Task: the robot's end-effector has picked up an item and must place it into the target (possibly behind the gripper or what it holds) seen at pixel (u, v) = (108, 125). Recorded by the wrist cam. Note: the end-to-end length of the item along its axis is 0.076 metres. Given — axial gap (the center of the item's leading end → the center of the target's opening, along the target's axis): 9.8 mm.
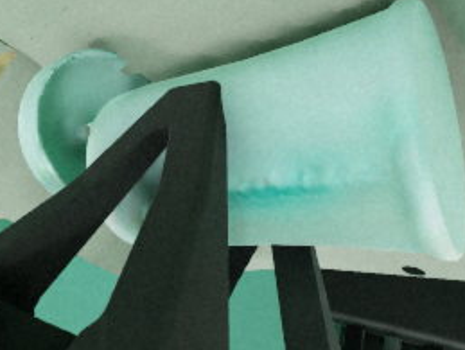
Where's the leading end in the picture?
[143, 168]
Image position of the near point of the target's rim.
[41, 139]
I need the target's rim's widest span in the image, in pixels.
150 px
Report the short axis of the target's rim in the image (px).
123 px
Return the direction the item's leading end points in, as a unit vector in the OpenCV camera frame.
[-0.73, 0.13, 0.67]
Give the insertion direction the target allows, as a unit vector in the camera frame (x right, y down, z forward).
[-0.58, 0.13, 0.80]
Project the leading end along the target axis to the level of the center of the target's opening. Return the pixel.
[125, 171]
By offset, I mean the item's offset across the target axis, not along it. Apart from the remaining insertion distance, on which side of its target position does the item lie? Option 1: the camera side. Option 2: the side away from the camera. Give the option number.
2
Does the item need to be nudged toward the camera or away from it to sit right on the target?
Toward it
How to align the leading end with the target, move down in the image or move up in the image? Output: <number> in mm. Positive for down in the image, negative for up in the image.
-15.8
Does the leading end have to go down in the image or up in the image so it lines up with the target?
up
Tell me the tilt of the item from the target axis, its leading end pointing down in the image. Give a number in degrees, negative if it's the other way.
-2
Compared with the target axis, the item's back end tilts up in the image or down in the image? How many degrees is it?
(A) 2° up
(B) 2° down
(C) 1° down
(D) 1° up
B
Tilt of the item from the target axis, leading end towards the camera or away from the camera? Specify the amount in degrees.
towards, 11°
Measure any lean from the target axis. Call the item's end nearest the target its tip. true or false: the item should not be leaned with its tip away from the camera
false
